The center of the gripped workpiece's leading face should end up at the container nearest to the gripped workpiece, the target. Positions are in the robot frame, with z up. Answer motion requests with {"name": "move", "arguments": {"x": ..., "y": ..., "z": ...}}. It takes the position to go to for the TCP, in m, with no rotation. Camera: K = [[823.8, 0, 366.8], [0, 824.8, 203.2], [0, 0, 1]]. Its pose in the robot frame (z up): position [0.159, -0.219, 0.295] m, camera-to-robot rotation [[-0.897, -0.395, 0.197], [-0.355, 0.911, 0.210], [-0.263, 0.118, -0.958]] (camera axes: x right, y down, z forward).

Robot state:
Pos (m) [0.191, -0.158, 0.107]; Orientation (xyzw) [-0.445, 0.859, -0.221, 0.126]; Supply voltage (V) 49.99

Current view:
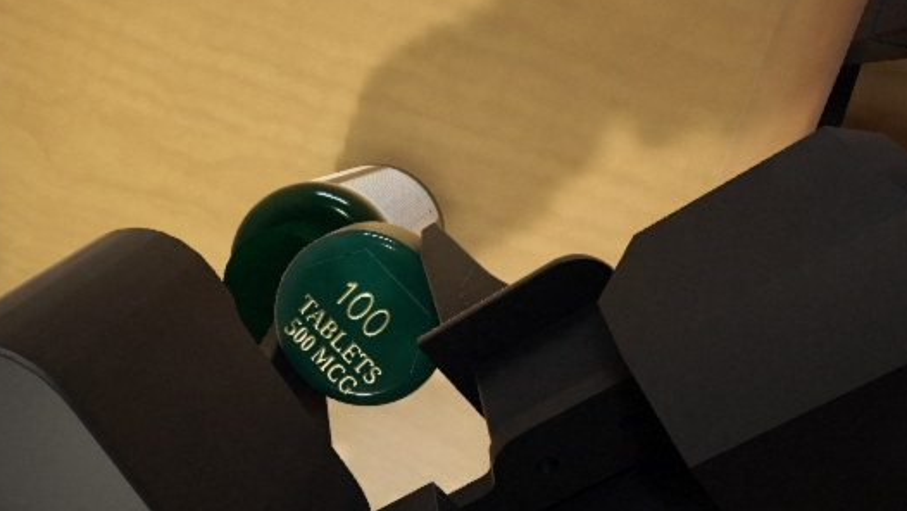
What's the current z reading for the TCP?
0.107 m

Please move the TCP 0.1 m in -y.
{"name": "move", "arguments": {"x": 0.191, "y": -0.258, "z": 0.107}}
